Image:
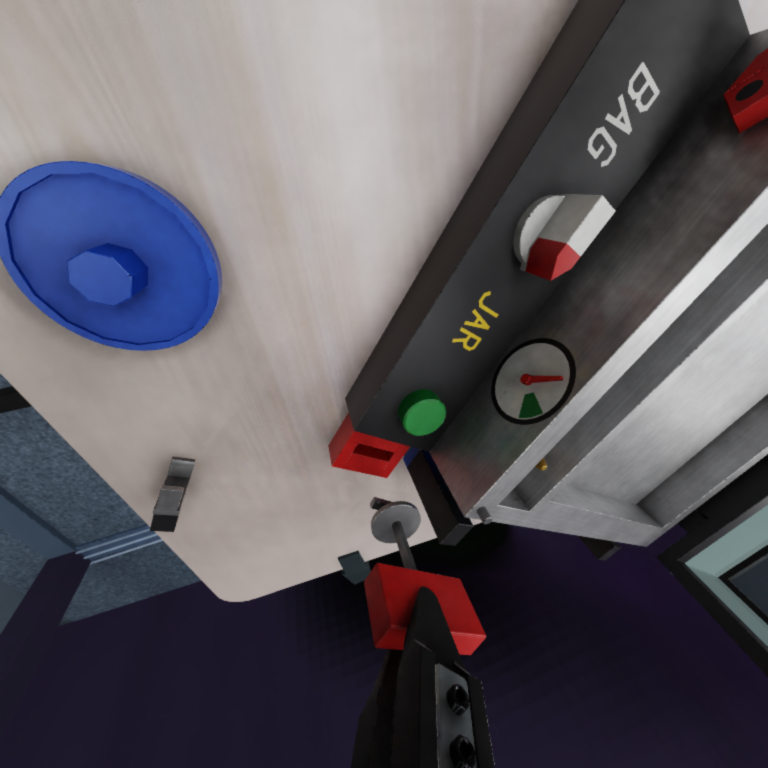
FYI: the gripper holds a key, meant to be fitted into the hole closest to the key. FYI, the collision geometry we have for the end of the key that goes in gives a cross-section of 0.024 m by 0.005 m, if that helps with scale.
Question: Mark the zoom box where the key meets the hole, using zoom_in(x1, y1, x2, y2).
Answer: zoom_in(210, 370, 470, 630)
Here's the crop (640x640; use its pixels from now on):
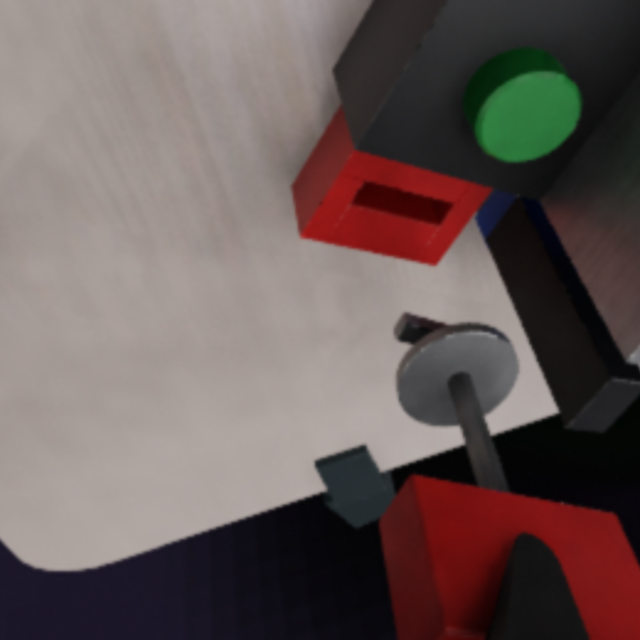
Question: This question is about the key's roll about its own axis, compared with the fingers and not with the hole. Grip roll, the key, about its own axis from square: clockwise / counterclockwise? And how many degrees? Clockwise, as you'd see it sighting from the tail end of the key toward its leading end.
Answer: 1° counterclockwise
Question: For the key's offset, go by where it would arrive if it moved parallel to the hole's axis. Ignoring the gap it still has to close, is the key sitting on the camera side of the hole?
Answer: No
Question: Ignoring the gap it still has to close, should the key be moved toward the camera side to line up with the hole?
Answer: Yes
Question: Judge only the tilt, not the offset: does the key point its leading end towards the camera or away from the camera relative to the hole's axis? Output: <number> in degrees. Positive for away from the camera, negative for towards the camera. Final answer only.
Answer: 10
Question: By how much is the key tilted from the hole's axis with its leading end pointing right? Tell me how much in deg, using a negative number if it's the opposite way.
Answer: 0
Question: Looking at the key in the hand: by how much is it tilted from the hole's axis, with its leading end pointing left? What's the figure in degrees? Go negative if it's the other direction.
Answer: 0
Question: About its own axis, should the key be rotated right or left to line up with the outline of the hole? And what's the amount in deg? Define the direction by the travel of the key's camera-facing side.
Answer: 1° left
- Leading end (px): (442, 328)
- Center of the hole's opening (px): (404, 204)
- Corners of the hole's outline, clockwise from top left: (365, 181), (454, 204), (439, 225), (351, 204)
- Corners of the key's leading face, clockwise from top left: (402, 308), (490, 333), (480, 347), (392, 323)
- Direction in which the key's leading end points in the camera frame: [-0.22, -0.38, 0.90]
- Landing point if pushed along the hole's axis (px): (407, 220)
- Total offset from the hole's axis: 6.1 mm
